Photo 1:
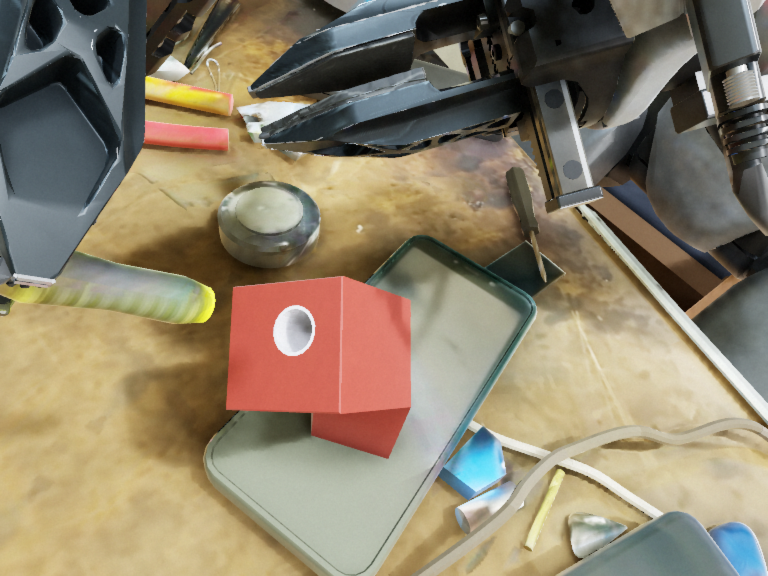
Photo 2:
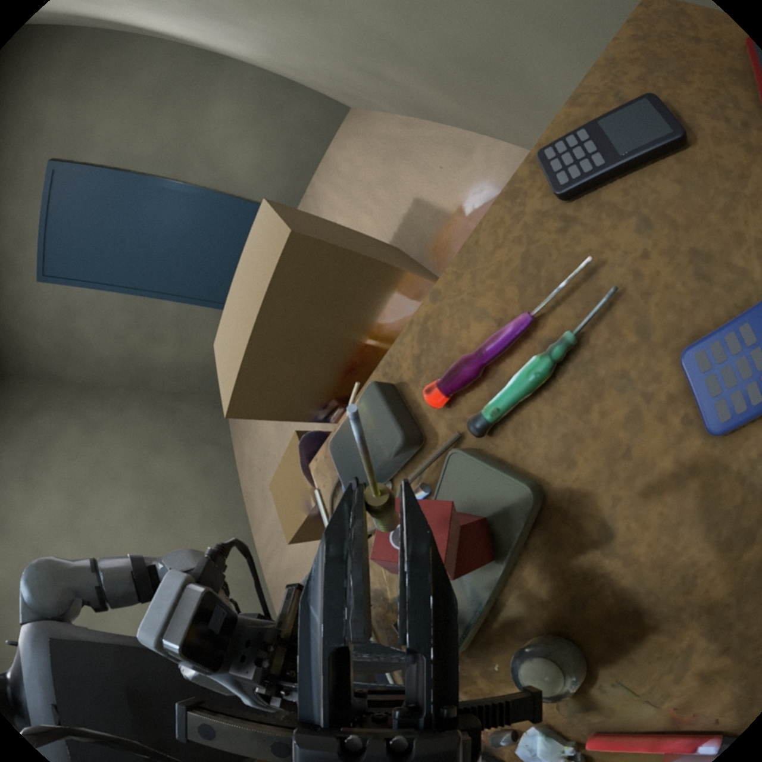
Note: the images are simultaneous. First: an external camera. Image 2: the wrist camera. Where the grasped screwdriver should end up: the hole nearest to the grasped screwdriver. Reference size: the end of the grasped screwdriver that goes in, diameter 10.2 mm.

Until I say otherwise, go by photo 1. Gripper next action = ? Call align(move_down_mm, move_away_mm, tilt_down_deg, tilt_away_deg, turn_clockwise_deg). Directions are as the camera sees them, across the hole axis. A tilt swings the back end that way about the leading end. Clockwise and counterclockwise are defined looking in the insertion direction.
align(2.6, -1.9, 1, -11, 0)
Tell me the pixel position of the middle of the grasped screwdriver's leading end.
(204, 304)
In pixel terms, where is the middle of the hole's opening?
(293, 330)
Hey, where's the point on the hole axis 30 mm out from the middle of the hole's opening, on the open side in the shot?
(212, 318)
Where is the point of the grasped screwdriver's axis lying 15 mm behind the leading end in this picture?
(138, 291)
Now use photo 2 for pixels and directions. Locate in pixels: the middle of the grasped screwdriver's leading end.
(388, 523)
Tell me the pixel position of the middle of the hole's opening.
(403, 536)
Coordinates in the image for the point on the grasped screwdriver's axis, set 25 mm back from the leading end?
(381, 507)
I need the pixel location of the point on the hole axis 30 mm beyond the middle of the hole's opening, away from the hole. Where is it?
(387, 518)
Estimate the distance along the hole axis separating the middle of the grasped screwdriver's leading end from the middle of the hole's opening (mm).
31
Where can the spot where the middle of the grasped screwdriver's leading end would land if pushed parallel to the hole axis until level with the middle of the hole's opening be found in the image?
(404, 542)
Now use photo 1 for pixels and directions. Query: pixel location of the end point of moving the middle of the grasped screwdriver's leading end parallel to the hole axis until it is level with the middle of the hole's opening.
(290, 320)
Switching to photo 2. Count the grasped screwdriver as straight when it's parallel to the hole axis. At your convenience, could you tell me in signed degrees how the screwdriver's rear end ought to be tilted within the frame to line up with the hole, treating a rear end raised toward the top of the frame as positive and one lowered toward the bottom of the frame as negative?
+5°
